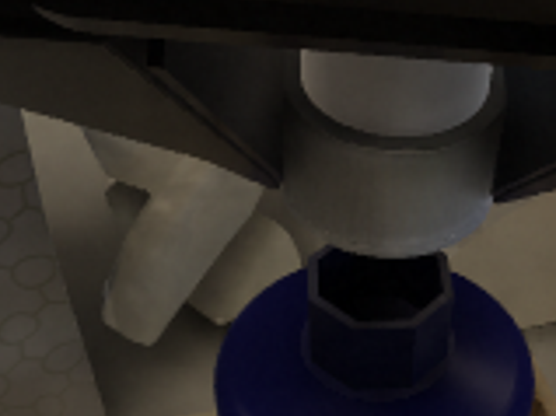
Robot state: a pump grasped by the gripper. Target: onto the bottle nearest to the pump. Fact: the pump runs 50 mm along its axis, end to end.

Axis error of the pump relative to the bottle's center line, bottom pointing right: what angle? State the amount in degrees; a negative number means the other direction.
-1.3
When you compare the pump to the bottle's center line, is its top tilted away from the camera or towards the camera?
Towards
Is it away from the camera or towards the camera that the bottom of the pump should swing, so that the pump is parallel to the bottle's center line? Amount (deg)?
Towards, 4.8°
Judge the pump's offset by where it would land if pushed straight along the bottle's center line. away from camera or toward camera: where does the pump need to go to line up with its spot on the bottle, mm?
away from camera, 3 mm
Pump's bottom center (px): [388, 179]
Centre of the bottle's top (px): [379, 275]
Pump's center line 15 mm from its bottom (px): [394, 87]
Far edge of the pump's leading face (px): [390, 111]
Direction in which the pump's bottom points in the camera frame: [-0.11, 0.67, 0.73]
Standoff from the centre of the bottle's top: 20 mm
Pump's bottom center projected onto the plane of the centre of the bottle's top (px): [383, 290]
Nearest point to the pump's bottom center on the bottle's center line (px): [383, 166]
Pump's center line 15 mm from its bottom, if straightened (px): [392, 81]
